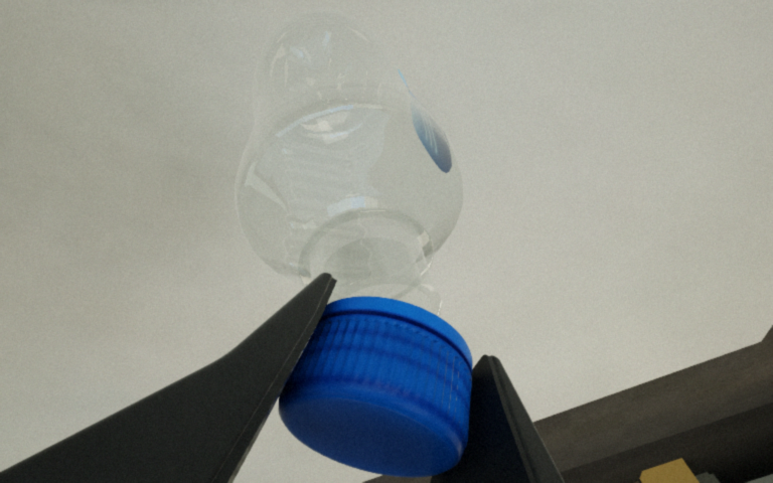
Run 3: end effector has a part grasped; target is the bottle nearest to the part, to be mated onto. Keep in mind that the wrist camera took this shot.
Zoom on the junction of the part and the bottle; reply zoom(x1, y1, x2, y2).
zoom(250, 170, 530, 450)
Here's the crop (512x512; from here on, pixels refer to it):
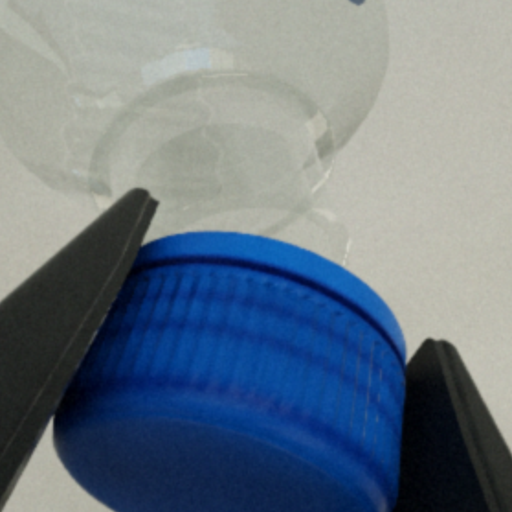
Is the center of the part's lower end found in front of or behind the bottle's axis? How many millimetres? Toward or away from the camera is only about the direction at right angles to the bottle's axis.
0.4 mm in front
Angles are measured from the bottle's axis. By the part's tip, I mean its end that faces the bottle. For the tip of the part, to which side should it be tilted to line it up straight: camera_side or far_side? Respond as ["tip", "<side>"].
["tip", "camera_side"]
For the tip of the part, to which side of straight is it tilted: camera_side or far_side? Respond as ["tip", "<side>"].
["tip", "far_side"]
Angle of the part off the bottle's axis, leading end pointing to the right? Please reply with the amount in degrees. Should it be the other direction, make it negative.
+23
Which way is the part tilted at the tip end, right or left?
Right
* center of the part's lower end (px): (251, 332)
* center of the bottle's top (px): (238, 275)
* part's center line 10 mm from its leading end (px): (229, 423)
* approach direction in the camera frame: [-0.19, -0.66, 0.72]
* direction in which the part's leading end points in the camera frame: [0.21, -0.64, 0.74]
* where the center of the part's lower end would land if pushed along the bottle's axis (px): (238, 273)
